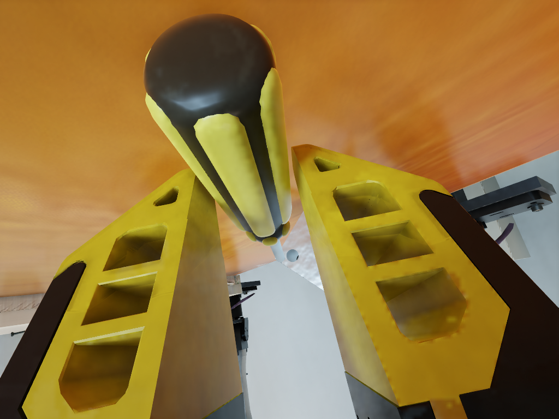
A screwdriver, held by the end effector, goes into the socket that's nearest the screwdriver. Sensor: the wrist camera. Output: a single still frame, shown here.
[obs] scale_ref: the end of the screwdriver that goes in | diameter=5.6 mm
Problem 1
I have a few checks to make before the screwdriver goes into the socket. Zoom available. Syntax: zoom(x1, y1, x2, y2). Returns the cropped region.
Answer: zoom(240, 220, 340, 320)
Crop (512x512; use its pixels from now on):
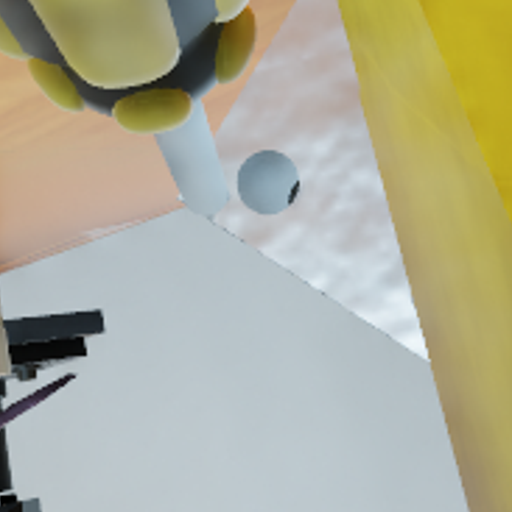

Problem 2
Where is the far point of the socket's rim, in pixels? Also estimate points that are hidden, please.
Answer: (238, 171)

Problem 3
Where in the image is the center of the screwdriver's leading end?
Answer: (212, 212)

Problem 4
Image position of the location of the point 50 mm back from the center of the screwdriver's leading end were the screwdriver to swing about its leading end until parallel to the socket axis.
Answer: (67, 168)

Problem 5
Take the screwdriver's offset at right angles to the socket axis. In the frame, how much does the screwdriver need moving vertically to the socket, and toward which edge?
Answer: 6 mm, toward the top edge

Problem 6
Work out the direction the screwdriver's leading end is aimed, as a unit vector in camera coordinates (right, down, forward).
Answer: [0.08, 0.34, 0.94]

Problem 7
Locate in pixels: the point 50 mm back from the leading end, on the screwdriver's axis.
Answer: (177, 120)

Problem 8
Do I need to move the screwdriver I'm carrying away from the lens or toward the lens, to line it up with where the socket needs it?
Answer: I need to move it away from the lens.

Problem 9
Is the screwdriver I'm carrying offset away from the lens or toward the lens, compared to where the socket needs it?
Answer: It's offset toward the lens.

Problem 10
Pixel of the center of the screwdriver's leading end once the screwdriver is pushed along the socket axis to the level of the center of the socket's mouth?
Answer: (270, 230)

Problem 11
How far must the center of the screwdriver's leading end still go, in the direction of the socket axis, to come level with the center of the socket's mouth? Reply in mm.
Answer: 30 mm

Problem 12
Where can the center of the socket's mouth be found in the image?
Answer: (267, 182)

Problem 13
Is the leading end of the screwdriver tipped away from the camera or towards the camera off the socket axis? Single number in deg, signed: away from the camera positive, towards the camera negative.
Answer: 10

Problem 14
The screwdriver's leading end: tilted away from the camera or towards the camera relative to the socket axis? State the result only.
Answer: away

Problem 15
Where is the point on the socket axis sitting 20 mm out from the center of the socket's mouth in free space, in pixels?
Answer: (230, 166)

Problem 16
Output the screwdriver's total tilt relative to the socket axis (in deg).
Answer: 14°

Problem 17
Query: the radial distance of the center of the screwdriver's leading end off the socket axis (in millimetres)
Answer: 7 mm
